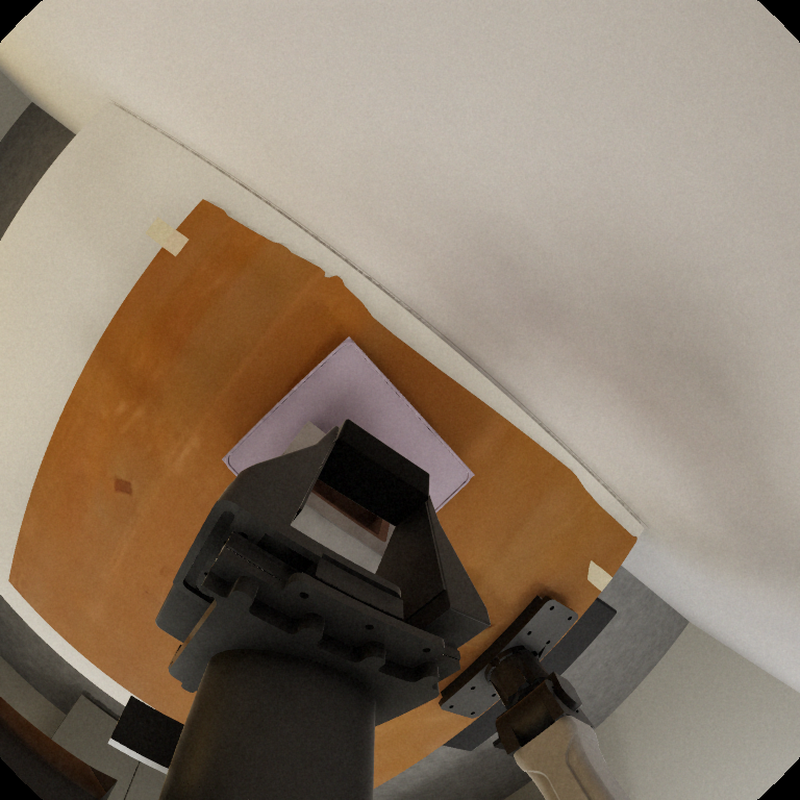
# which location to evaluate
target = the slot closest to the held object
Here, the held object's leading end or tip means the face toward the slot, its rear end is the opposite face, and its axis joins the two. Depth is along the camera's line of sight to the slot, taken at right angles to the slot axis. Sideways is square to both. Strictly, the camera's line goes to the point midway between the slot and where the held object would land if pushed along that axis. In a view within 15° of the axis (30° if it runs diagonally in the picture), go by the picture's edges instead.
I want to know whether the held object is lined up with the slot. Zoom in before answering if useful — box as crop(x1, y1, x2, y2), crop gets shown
crop(220, 430, 430, 640)
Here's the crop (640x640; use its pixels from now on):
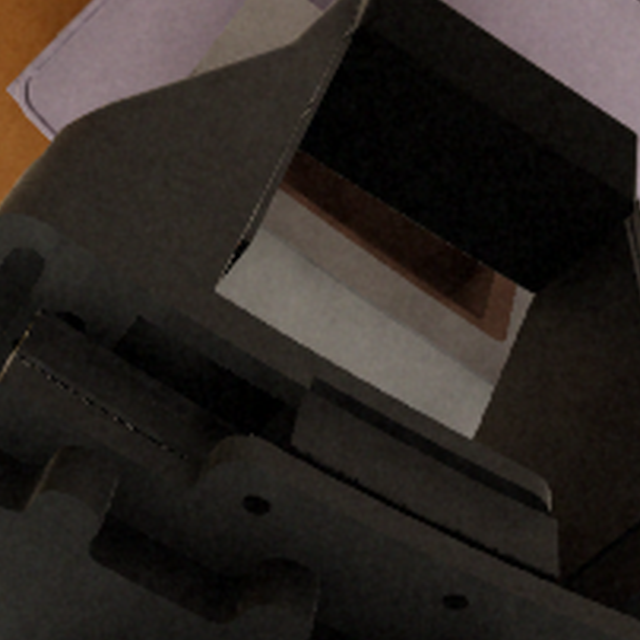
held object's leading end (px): (418, 182)
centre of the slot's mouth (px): (385, 209)
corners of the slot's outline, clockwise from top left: (292, 96), (500, 249), (483, 322), (255, 159)
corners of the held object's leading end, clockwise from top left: (304, 62), (547, 219), (536, 301), (270, 136)
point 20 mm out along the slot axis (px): (446, 148)
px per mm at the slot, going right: 5.2
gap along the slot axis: 27.1 mm
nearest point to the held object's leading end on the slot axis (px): (469, 124)
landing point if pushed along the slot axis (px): (330, 269)
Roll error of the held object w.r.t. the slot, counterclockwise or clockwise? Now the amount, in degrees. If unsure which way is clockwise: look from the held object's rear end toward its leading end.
4° counterclockwise
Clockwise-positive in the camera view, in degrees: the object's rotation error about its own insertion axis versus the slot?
-4°
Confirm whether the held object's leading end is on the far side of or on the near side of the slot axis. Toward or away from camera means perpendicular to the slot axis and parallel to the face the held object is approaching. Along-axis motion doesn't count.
near side
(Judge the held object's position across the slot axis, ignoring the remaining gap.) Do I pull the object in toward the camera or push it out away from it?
Push it out away from the camera, 23.8 mm.
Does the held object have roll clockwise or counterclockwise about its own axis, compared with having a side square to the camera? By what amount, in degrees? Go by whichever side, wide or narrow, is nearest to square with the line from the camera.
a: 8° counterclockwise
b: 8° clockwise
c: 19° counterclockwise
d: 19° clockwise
c
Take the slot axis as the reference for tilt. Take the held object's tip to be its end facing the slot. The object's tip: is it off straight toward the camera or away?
Away, by 3°.
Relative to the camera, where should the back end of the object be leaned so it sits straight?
Away from the camera
